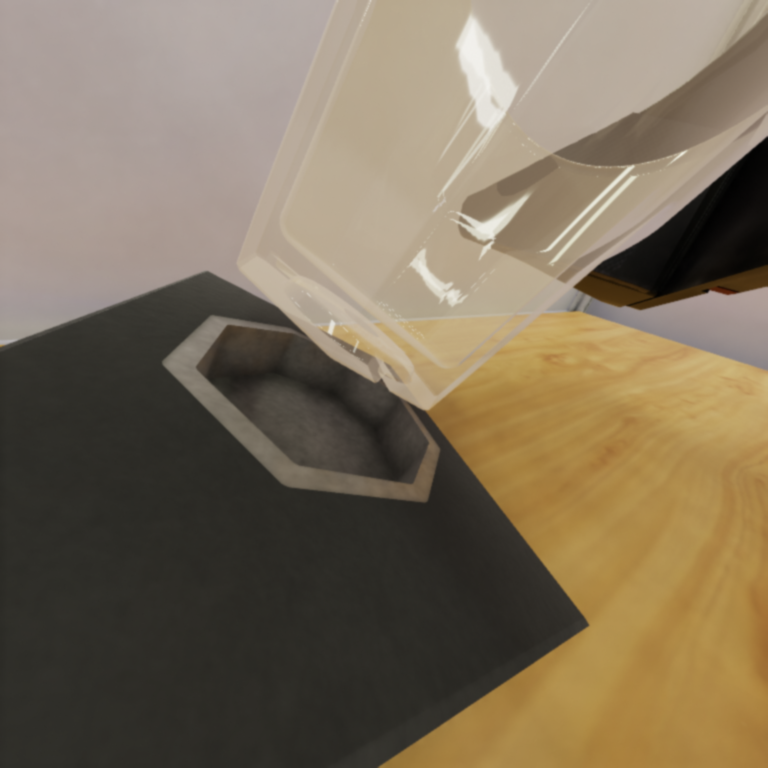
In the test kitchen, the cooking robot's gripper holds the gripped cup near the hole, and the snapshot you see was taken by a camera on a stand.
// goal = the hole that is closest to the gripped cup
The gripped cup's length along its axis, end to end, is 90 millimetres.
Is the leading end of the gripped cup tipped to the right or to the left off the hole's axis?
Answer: Left

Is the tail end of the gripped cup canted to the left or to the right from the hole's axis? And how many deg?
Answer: Right, 6°

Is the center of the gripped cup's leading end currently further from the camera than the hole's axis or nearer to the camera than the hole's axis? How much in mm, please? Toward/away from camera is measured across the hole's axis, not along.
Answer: Further, 2 mm

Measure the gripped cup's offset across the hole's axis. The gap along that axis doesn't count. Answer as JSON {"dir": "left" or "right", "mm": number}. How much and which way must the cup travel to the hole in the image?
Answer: {"dir": "right", "mm": 4}
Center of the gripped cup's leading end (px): (354, 332)
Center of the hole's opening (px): (337, 388)
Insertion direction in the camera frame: [-0.55, 0.79, 0.28]
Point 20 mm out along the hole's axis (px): (370, 335)
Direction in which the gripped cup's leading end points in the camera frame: [-0.63, 0.73, 0.26]
